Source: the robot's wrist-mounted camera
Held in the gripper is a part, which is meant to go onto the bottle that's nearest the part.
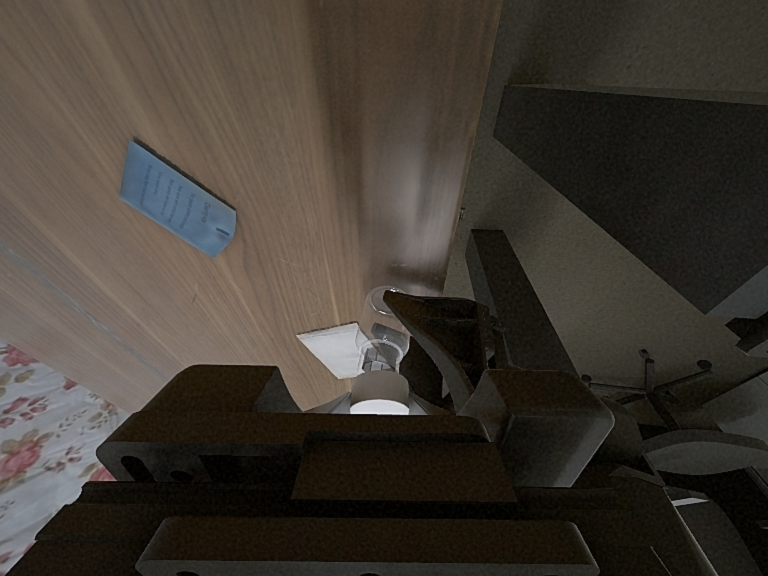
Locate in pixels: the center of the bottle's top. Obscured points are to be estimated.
(378, 369)
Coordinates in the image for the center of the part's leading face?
(380, 384)
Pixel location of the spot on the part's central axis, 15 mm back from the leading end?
(379, 408)
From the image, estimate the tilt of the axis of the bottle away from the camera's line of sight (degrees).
60 deg
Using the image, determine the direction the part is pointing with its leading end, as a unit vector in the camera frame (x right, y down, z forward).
[0.01, -0.66, 0.75]
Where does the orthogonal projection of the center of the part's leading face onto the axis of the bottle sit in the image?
(373, 395)
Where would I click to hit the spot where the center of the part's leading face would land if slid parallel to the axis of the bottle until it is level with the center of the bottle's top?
(383, 357)
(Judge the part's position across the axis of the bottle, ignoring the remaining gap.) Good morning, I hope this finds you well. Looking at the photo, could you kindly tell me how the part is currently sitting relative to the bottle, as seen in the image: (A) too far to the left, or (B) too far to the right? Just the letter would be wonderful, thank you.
B
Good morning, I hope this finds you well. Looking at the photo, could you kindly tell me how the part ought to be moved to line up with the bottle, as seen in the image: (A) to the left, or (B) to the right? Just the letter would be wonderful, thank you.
A
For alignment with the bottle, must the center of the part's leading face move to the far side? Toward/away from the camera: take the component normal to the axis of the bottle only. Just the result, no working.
yes
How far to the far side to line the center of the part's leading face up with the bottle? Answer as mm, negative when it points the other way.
17.6
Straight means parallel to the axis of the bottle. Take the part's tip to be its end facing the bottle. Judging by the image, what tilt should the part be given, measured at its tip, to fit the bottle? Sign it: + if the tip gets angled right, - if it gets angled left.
7°
